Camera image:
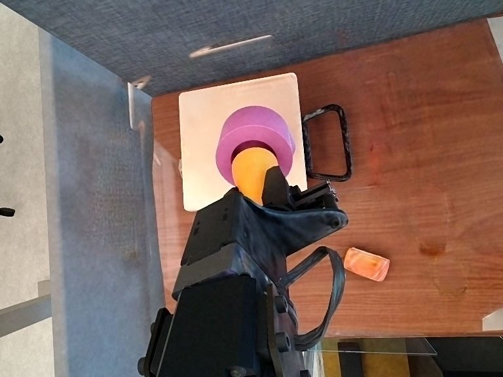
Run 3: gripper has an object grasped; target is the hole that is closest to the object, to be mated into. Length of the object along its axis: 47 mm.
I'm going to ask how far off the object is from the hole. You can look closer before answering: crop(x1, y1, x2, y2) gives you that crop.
crop(200, 120, 310, 230)
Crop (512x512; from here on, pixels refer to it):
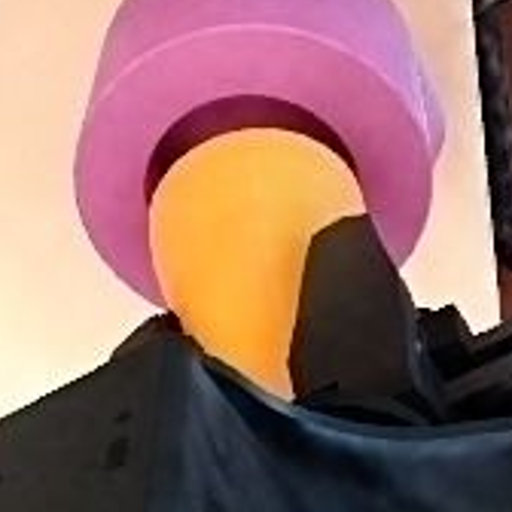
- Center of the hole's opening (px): x=252, y=192
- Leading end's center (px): x=256, y=212
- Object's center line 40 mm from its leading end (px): x=286, y=384
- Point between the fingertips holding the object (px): x=271, y=318
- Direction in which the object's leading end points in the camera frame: [-0.11, -0.70, 0.71]
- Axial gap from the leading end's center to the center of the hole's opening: 6.3 mm
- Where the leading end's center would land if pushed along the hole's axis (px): x=257, y=192
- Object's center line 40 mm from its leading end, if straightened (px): x=249, y=360

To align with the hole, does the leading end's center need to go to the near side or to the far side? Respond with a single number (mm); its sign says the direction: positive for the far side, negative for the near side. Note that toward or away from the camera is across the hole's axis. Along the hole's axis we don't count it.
0.0

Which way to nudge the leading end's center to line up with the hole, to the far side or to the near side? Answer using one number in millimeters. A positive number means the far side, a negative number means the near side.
0.0

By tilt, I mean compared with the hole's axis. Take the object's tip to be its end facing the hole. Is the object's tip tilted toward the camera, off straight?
Yes.

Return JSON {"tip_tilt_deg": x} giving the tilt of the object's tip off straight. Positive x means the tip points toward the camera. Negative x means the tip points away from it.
{"tip_tilt_deg": 7}
